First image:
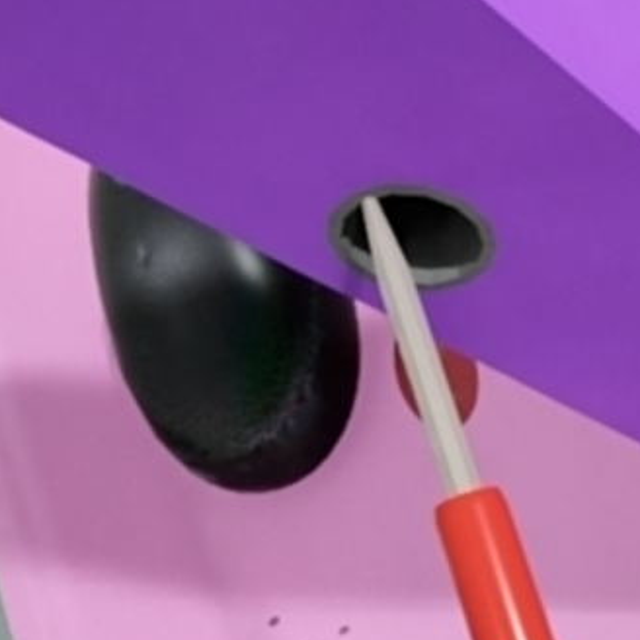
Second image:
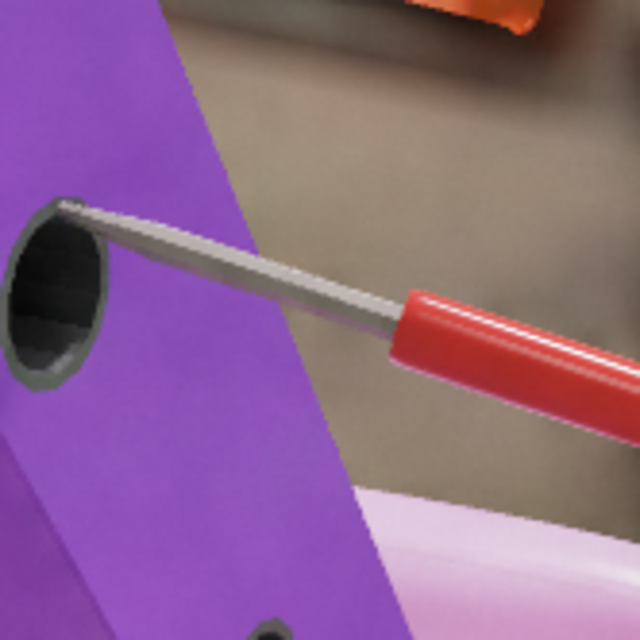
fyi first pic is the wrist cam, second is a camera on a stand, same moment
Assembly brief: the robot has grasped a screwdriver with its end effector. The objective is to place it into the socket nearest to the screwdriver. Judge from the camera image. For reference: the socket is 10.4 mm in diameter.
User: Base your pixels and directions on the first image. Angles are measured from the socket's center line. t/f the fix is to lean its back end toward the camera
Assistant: true

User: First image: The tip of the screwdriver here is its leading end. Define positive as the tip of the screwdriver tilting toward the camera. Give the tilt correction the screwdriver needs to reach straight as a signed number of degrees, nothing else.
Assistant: -9

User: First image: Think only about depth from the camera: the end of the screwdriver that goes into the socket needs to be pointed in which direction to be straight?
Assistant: Away from the camera

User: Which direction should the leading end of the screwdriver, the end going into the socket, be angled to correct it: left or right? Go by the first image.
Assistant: right

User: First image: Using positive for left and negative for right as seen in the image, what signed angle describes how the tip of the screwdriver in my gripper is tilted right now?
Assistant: 21°

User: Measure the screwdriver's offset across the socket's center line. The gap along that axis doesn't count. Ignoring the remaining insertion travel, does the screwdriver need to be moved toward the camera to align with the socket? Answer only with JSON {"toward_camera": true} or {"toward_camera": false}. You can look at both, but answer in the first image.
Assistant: {"toward_camera": false}

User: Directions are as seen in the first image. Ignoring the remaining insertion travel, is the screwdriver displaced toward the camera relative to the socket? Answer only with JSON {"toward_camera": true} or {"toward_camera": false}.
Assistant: {"toward_camera": true}

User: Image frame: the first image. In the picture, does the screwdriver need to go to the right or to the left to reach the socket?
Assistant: It needs to go to the right.

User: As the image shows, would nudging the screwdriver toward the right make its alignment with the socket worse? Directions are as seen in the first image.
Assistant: No
